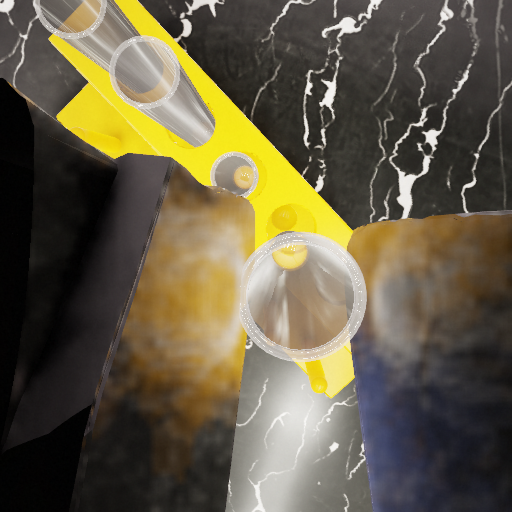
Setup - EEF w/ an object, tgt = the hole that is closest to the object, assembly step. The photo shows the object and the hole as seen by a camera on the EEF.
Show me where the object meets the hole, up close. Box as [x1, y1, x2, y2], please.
[200, 190, 340, 330]
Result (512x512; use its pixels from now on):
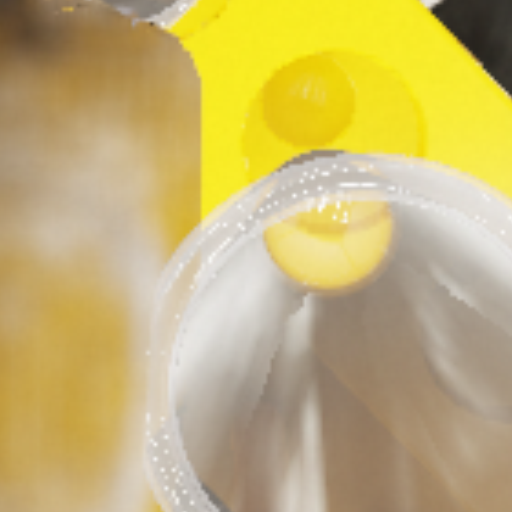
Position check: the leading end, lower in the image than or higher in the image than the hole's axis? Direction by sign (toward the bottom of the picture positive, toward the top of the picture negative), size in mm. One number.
5.3
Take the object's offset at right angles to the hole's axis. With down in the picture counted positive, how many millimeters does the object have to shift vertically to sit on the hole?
-5.3 mm
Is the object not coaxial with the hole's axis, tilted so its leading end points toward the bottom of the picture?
yes
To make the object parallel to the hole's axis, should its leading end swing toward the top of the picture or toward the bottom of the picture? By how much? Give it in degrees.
up, 5°
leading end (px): [326, 221]
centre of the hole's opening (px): [333, 142]
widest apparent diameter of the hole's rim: 184 px
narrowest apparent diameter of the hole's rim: 180 px
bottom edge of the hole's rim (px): [333, 233]
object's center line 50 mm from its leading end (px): [332, 244]
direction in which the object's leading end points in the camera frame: [0.05, -0.05, 1.00]
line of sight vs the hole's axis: 6°
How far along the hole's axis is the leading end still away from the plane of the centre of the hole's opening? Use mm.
Can't tell exactly when looking along the axis: about 24 to 50 mm. A look from the side would settle it.
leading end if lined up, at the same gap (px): [351, 170]
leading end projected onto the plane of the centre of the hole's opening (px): [312, 186]
